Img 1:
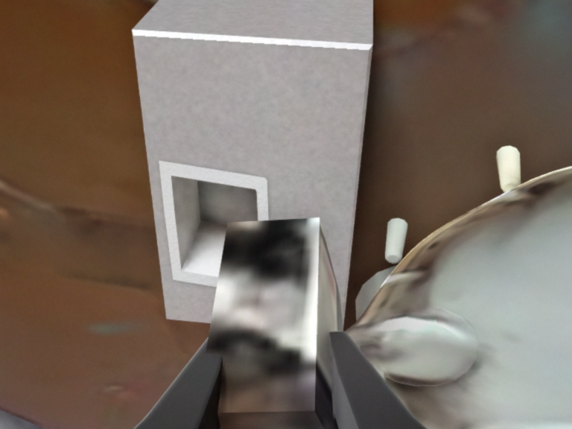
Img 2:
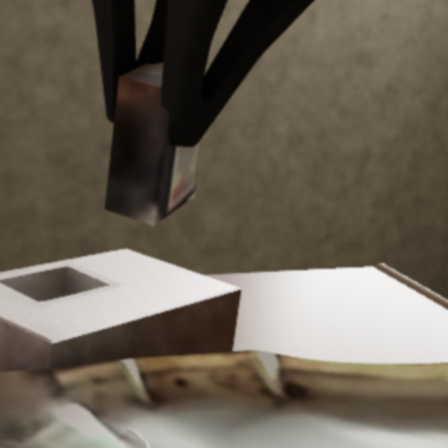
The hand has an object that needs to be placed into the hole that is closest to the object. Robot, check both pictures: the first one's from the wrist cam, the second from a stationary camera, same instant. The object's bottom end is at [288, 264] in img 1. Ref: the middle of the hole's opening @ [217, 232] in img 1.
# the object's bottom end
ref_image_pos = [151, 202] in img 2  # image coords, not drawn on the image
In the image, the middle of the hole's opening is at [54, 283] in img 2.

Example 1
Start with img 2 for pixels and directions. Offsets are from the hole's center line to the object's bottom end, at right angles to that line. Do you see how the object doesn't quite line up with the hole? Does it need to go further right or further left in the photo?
It needs to go further left.
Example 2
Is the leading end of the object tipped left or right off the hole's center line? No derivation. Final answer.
Right
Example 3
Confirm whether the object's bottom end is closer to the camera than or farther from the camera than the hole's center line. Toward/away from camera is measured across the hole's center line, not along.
Closer
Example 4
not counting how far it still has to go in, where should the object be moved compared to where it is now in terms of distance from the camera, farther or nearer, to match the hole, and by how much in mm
farther, 2.5 mm
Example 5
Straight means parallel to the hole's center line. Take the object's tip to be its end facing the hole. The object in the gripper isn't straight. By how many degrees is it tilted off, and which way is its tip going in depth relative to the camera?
11°, tip away from the camera
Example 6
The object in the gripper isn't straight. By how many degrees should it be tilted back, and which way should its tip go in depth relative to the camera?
11°, tip toward the camera
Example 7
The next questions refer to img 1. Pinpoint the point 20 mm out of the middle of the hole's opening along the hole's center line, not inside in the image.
[200, 283]
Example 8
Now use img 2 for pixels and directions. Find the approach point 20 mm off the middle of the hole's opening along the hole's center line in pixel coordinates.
[61, 219]
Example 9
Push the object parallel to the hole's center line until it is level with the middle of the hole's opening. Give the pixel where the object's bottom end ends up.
[139, 294]
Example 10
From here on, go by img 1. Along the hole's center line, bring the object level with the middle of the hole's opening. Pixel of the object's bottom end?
[301, 187]
